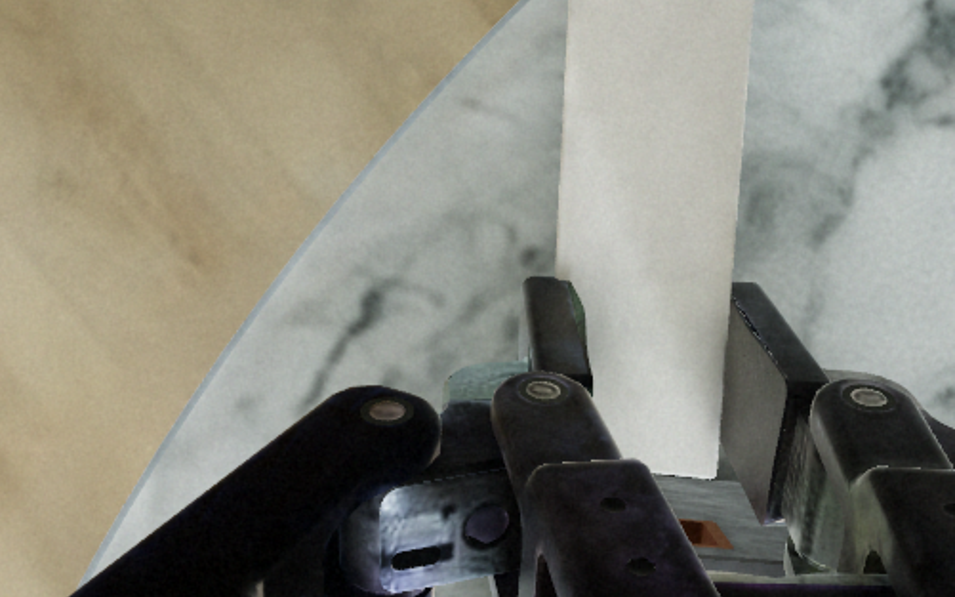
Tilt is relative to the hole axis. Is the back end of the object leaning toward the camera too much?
Yes
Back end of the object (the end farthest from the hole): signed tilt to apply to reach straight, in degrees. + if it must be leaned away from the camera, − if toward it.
6°
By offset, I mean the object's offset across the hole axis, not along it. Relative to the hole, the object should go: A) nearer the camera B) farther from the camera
B
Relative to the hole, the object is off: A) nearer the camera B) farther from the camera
A
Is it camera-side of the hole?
Yes.
